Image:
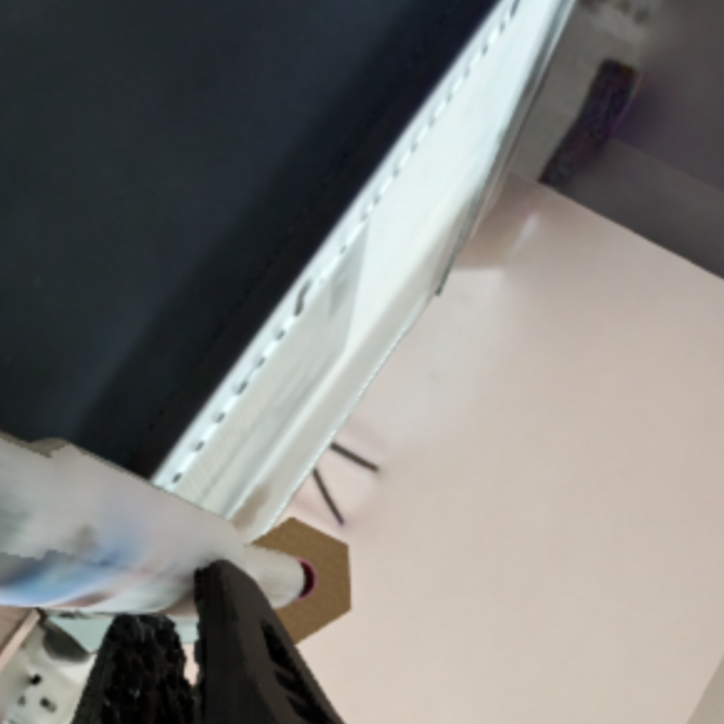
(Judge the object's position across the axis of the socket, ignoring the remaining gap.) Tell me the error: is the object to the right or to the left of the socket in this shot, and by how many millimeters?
To the right, 7.2 millimeters
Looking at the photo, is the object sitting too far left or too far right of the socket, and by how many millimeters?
Too far right, 7.2 mm
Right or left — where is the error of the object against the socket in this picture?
Right
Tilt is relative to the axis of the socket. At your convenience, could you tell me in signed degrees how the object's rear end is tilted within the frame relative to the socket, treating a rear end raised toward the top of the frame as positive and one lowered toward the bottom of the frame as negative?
+5°
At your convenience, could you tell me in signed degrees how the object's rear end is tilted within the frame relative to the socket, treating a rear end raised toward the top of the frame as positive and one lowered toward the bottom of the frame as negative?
+5°
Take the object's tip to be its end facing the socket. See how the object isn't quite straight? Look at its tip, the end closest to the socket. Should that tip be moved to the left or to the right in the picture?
Left
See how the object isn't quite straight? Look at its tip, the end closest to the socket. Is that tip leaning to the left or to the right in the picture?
Right
